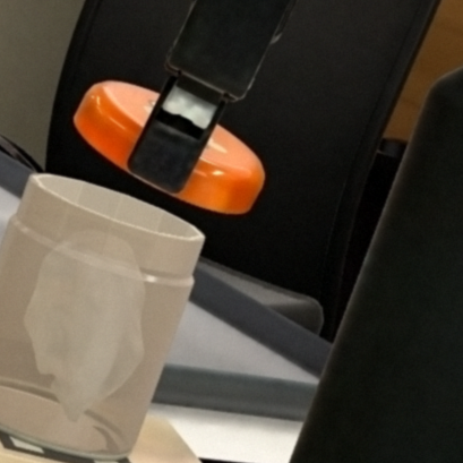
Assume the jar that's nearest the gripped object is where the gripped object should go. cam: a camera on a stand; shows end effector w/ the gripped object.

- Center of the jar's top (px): x=118, y=206
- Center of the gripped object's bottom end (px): x=162, y=162
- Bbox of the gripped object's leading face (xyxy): [73, 111, 250, 214]
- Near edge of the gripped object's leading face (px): x=152, y=186
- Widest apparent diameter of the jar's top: 178 px
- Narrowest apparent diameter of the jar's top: 27 px
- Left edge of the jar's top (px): x=33, y=176
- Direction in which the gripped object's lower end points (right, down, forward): [-0.45, 0.85, 0.26]
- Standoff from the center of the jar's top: 19 mm
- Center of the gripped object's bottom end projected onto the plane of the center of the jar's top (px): x=144, y=212
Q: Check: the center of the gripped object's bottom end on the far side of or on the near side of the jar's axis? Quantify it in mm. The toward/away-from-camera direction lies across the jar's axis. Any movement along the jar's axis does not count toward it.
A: Can't tell exactly from this view: somewhere between 2 mm to the near side and 10 mm to the far side. I'd look again from closer, or from another side.
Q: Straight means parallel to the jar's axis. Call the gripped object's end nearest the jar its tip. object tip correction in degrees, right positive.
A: 8
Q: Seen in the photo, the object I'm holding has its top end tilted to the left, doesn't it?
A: No
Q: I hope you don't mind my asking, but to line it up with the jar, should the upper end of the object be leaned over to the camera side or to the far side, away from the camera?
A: Far side
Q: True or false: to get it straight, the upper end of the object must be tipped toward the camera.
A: False
